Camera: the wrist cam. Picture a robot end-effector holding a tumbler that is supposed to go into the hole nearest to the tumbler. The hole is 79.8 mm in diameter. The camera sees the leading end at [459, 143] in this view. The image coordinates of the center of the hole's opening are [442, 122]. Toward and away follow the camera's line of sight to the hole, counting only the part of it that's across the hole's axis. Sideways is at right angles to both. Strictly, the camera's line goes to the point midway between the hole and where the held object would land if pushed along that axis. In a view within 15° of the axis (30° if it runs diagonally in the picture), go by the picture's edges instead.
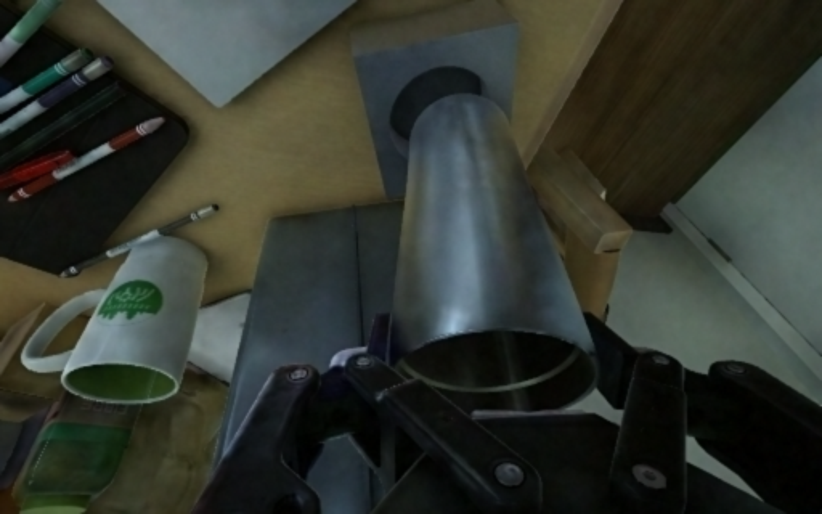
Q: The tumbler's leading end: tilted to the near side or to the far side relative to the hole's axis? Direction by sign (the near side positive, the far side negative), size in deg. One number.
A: -7.0
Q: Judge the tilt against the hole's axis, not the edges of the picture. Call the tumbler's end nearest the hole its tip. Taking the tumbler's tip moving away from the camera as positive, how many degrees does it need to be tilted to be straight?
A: -7.0°
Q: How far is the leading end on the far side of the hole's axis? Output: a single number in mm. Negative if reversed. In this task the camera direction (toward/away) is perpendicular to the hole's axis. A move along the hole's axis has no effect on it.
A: 14
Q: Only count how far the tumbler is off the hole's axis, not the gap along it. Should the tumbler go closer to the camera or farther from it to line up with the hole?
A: Closer
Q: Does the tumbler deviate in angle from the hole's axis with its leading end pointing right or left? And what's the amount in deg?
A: 8.3° right
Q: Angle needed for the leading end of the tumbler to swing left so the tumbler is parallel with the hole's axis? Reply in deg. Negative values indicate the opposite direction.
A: 8.3
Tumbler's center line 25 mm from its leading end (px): [461, 160]
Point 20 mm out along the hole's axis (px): [447, 136]
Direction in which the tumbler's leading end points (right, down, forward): [0.03, -0.71, 0.70]
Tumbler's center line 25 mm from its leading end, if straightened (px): [468, 162]
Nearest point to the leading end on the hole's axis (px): [446, 132]
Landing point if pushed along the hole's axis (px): [455, 133]
